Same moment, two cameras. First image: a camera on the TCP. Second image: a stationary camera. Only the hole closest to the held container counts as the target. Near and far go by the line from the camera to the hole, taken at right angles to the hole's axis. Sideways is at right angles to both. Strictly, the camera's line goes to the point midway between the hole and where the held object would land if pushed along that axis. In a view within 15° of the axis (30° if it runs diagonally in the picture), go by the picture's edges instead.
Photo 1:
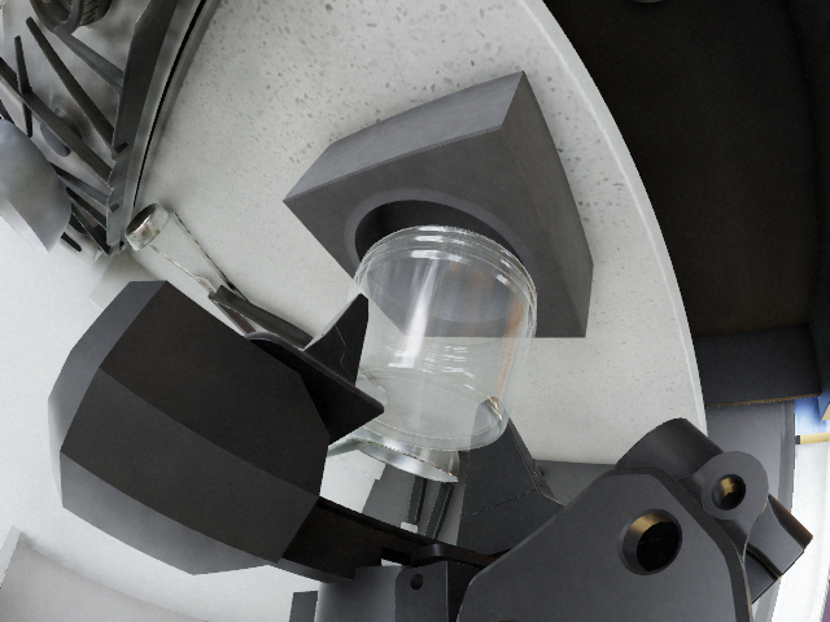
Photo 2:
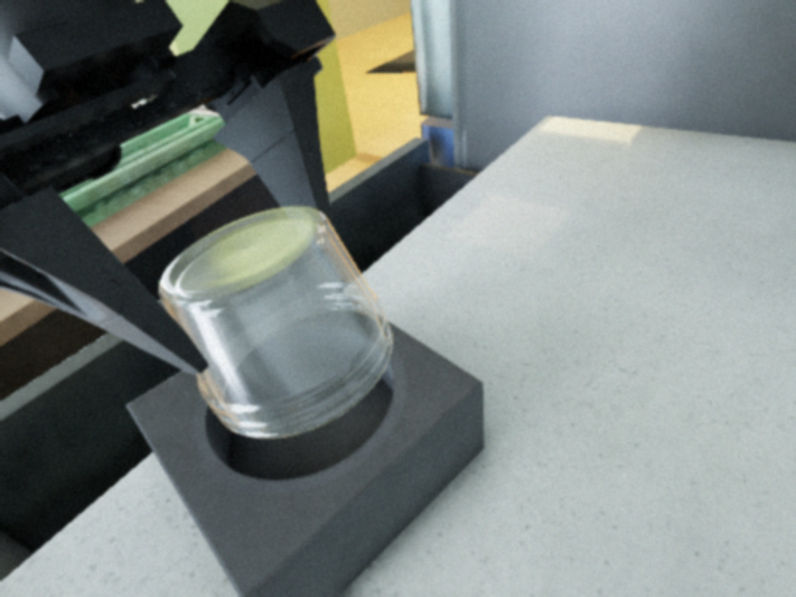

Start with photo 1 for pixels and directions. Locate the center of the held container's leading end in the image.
(446, 294)
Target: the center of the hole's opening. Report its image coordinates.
(437, 270)
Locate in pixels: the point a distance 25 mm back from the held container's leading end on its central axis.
(435, 337)
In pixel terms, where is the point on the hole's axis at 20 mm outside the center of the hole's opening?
(423, 304)
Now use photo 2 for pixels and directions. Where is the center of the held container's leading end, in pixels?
(305, 365)
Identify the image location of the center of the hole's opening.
(300, 392)
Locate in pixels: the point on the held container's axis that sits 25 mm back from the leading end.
(283, 323)
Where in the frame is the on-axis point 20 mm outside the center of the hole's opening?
(288, 362)
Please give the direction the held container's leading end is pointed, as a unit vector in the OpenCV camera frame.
[0.28, 0.79, 0.54]
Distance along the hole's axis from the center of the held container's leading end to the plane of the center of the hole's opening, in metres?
0.008 m
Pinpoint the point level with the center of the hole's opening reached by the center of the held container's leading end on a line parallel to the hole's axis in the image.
(310, 377)
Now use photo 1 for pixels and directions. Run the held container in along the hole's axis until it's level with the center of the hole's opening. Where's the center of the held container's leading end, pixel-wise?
(451, 281)
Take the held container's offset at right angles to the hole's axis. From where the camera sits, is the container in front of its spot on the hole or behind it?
behind
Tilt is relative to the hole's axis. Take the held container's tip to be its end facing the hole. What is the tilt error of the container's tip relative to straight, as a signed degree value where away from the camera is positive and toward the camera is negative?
+9°
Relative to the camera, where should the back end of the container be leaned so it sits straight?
Away from the camera
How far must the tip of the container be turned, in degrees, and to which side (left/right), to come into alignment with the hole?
5 degrees, right
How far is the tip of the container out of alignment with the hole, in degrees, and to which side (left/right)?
5 degrees, left
